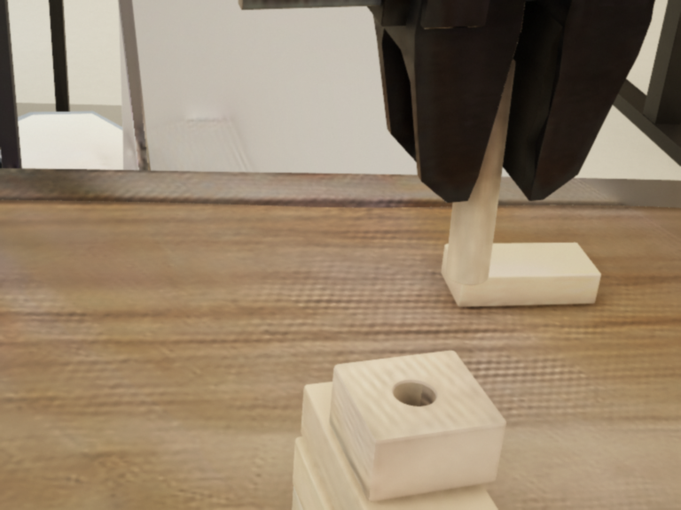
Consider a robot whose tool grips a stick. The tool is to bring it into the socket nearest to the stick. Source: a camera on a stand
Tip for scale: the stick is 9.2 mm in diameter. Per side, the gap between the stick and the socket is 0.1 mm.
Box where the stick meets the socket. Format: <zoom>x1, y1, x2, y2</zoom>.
<zoom>280, 120, 670, 510</zoom>
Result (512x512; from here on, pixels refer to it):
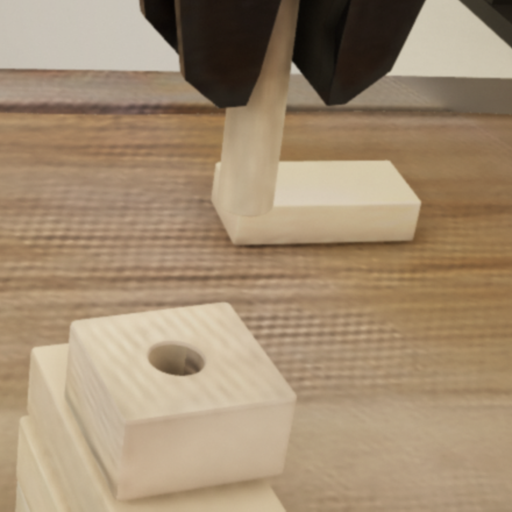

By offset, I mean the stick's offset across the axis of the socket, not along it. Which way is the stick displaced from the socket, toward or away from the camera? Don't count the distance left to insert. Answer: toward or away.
away

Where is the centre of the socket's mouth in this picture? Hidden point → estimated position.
(176, 356)

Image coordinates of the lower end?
(244, 203)

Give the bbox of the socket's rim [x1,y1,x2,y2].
[148, 340, 205, 373]

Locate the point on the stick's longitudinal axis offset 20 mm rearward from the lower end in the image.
(257, 91)

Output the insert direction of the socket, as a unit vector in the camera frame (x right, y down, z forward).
[-0.07, 0.88, 0.46]

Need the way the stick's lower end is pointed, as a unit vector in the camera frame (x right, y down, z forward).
[-0.04, 0.89, 0.46]

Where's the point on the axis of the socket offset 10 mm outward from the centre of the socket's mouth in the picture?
(183, 306)

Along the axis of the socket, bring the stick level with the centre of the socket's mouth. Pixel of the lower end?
(225, 336)

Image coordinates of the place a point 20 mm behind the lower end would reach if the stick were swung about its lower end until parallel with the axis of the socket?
(261, 91)

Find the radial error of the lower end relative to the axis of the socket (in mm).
11.2 mm
